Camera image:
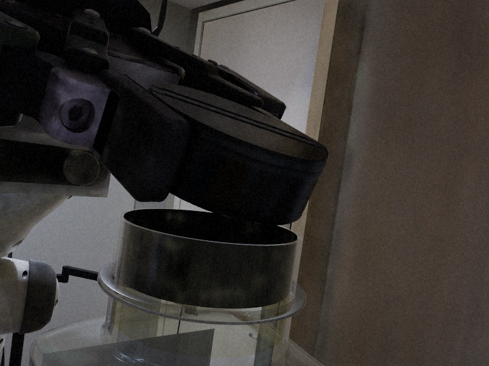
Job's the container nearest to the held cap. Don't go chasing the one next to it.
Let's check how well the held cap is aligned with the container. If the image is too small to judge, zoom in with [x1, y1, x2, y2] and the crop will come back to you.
[60, 30, 350, 320]
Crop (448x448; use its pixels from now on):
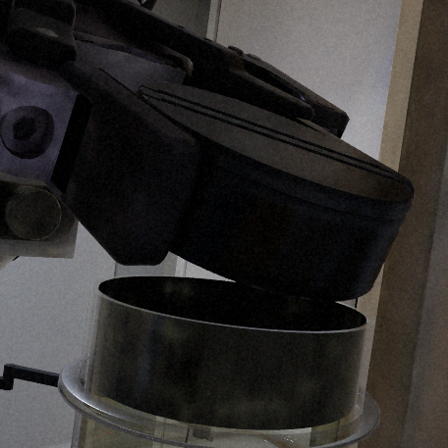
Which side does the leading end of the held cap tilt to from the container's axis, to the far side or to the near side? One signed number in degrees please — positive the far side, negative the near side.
15
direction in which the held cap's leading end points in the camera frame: [-0.37, 0.88, 0.30]
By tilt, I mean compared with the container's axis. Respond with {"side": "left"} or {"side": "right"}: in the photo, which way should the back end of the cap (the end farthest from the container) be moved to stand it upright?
{"side": "left"}
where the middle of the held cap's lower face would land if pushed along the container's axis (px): [235, 289]
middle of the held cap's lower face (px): [243, 228]
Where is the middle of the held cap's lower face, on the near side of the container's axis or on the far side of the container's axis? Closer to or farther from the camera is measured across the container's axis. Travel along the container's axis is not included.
far side
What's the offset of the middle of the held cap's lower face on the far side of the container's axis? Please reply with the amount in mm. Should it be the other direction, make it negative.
12.2
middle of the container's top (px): [235, 299]
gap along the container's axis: 12.4 mm
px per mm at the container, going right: 5.5
